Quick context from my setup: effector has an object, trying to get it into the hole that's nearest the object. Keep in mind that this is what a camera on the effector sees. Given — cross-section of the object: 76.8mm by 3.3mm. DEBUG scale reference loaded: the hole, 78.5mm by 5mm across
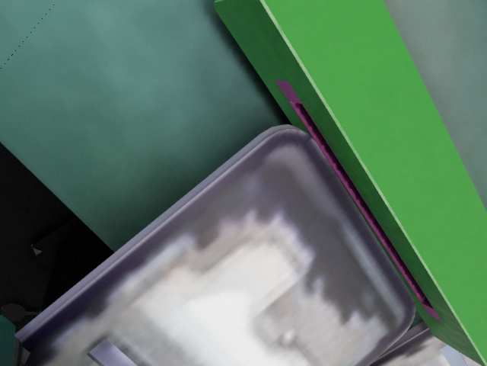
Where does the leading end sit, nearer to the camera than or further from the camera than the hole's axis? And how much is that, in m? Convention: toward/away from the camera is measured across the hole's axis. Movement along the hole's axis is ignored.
0.000 m
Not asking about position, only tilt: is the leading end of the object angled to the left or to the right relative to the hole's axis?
Right
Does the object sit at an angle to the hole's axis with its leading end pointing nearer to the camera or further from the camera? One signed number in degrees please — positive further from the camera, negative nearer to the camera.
-5
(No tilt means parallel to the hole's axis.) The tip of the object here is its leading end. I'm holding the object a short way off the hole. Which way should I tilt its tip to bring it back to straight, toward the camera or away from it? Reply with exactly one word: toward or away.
away
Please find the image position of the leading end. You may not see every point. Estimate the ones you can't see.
(366, 224)
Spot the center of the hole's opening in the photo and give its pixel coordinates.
(370, 217)
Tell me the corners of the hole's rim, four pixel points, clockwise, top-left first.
(290, 102), (301, 103), (434, 310), (421, 302)
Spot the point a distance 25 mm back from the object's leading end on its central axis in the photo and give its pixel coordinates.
(293, 287)
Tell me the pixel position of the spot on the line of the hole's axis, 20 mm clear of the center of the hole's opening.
(318, 272)
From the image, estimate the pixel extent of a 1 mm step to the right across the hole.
3.9
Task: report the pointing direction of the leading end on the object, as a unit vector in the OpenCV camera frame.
[0.77, -0.63, 0.09]
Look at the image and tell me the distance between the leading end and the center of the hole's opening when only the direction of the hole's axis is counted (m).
0.002
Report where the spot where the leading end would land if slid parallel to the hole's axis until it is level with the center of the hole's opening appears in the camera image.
(372, 218)
